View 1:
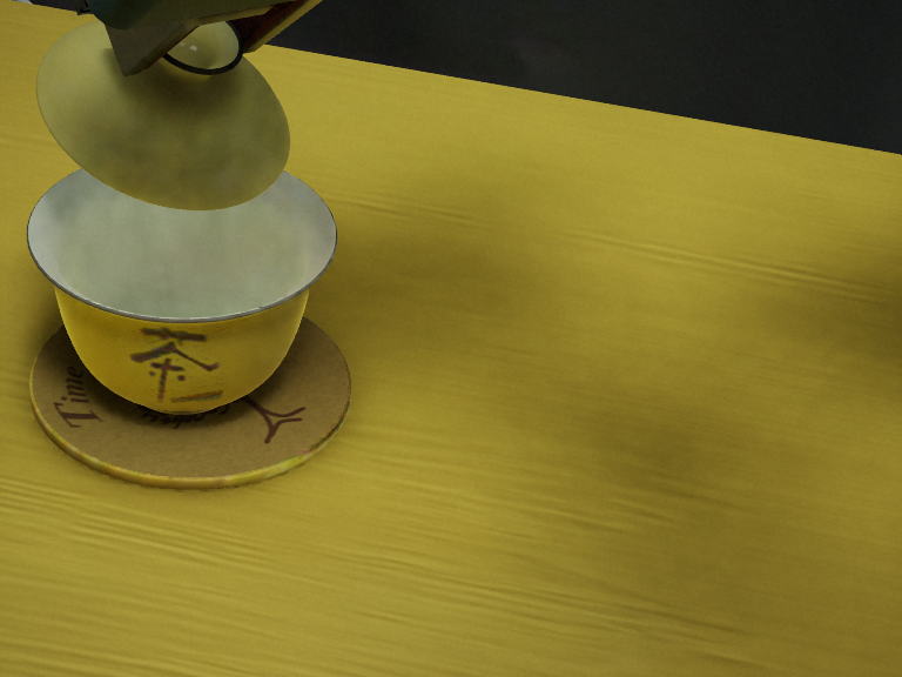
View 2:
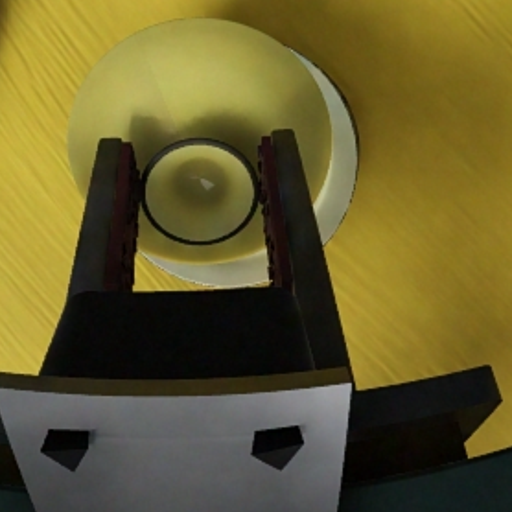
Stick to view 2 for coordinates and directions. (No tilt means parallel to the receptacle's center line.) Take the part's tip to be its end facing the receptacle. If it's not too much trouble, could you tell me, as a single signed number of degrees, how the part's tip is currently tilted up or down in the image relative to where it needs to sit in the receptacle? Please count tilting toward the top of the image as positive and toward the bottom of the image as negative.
+19°

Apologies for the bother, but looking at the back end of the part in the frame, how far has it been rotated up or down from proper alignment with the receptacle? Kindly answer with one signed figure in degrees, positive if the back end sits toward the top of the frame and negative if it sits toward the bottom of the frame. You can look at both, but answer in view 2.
-19°

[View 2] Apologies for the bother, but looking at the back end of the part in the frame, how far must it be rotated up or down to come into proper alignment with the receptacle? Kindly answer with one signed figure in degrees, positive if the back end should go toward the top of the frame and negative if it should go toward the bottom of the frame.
+19°

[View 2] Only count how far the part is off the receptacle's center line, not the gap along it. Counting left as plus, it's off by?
3.3 mm

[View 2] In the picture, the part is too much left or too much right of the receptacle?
Too much left

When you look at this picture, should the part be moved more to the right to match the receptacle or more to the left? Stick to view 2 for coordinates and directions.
right

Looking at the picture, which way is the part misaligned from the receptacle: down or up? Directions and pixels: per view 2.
Up

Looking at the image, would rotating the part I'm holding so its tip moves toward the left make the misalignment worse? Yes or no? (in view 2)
Yes
